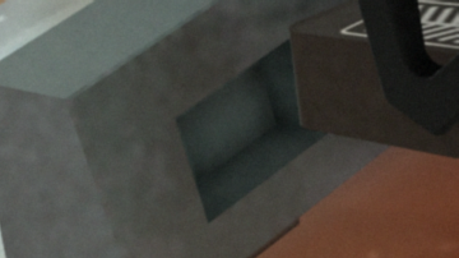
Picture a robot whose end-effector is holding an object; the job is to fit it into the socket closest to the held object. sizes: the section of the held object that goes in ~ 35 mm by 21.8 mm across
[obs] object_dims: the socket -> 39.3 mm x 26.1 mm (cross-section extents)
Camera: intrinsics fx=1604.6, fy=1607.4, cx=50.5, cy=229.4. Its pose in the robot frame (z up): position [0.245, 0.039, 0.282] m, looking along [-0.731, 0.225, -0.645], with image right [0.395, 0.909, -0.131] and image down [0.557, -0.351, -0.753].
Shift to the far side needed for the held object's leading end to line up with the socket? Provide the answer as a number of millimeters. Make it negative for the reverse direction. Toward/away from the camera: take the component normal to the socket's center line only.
-19.7

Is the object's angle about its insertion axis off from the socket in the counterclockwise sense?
No.

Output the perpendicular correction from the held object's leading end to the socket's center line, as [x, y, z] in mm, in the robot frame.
[9.7, -24.9, -3.7]

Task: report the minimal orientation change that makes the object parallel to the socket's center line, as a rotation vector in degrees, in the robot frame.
[0, 0, -1]

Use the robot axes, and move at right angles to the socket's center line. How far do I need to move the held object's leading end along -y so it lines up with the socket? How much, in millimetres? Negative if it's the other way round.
24.9

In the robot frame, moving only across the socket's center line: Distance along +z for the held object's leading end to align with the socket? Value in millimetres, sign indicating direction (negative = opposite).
-3.7
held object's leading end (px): (336, 54)
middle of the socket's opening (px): (254, 126)
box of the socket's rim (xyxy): [174, 31, 327, 223]
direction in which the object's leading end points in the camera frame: [-0.62, -0.18, 0.76]
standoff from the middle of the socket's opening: 1.8 mm
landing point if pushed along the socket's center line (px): (330, 53)
